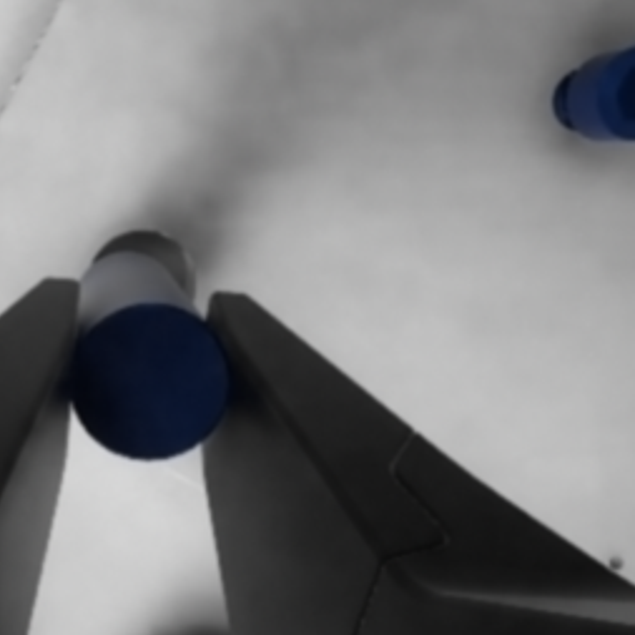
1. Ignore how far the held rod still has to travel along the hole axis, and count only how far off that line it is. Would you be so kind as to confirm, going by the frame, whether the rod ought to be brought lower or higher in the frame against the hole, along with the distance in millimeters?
Higher, 2.5 mm
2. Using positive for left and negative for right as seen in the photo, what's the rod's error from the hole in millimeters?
+2.6 mm
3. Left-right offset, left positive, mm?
2.6 mm
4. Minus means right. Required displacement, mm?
-2.6 mm
